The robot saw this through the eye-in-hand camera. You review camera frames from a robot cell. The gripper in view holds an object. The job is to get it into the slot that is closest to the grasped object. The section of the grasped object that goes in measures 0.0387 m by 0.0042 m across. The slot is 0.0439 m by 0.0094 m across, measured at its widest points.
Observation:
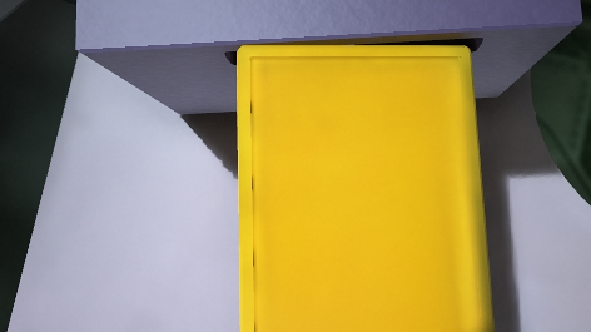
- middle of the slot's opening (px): (353, 51)
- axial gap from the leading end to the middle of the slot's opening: 0.3 mm

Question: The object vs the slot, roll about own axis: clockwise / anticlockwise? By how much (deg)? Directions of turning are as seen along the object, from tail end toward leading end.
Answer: clockwise, 6°

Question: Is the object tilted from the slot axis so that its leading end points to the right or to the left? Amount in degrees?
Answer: right, 1°
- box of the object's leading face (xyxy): [235, 40, 471, 50]

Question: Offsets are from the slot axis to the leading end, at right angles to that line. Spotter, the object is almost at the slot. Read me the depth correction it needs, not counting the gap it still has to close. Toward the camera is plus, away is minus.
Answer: -5.1 mm

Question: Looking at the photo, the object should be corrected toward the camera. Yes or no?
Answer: No
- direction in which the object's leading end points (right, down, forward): [-0.04, -0.98, 0.18]
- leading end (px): (354, 45)
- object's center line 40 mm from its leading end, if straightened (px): (368, 295)
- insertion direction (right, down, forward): [-0.05, -0.98, 0.17]
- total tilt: 1°
